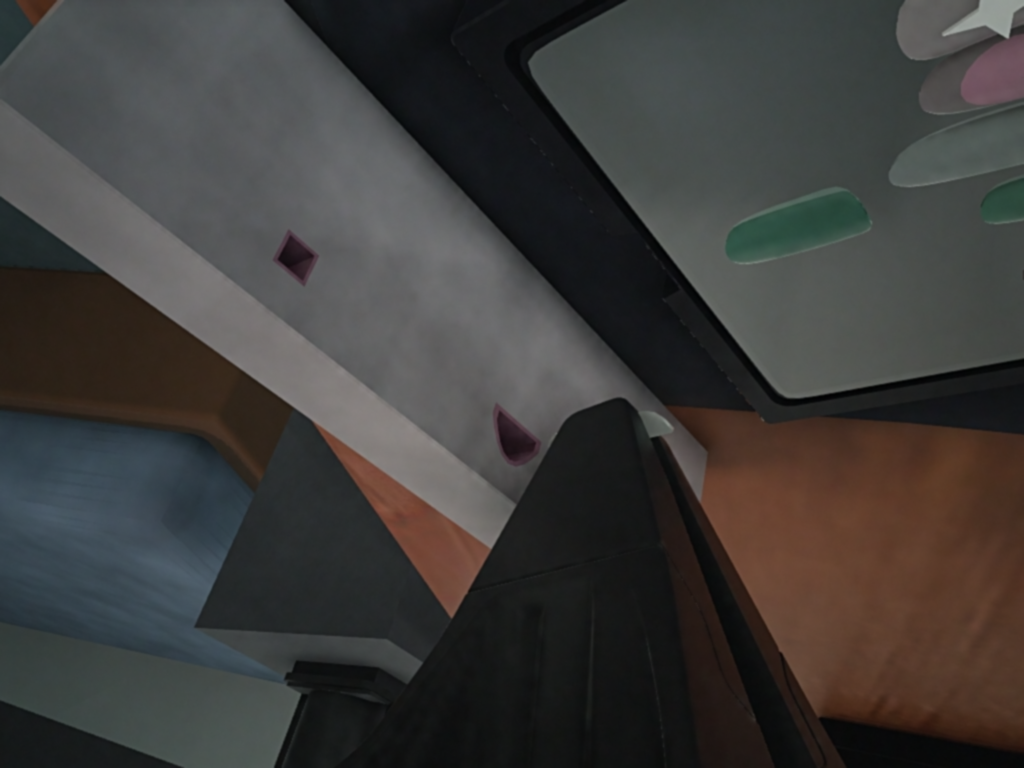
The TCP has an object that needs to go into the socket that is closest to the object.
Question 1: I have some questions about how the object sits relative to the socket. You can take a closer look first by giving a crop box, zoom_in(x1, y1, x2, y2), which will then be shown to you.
zoom_in(460, 330, 720, 590)
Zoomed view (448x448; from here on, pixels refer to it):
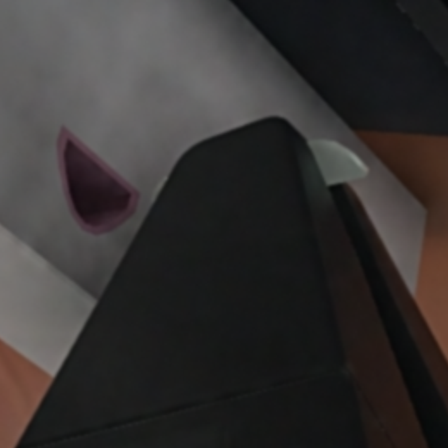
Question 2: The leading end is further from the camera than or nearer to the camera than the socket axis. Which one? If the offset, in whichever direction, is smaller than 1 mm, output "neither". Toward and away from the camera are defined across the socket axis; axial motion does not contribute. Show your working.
Leading end at (156, 202), socket at (92, 194)
Gap along the axis ≈ 7.4 mm
Pushed straight in, it lands at (95, 212)
Its miss has a component of 0.1 px further from the camera
Scale that way ≈ 6.59 px/mm
Offset = 0.1 / 6.59 = 0.0 mm
Answer: neither
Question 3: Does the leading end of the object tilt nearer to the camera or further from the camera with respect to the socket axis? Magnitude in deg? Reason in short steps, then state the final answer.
Leading end at (156, 202)
20 mm back along its center line: (341, 166)
If it were straight, that would be at (342, 169)
The difference has a component of 0.0 px nearer to the camera
At about 5.96 px/mm, that's 0.0 / 5.96 = 0.0 mm
Its rear end leans asin(0.0 / 20) = 0° that way
Answer: 0°
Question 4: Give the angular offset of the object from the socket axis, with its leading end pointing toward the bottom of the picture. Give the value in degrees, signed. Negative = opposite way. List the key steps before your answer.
Leading end at (156, 202)
20 mm back along its center line: (341, 166)
If it were straight, that would be at (342, 169)
The difference has a component of 3.1 px toward the top of the picture
At about 11.85 px/mm, that's 3.1 / 11.85 = 0.3 mm
Its rear end leans asin(0.3 / 20) = 1° that way, so its leading end points toward the bottom of the picture
Answer: +1
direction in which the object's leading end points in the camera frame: [-0.76, 0.19, 0.62]
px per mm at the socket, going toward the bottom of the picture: 10.4
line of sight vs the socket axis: 51°
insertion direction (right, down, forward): [-0.76, 0.18, 0.62]
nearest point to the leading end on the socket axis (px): (152, 183)
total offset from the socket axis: 1.8 mm
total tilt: 1°
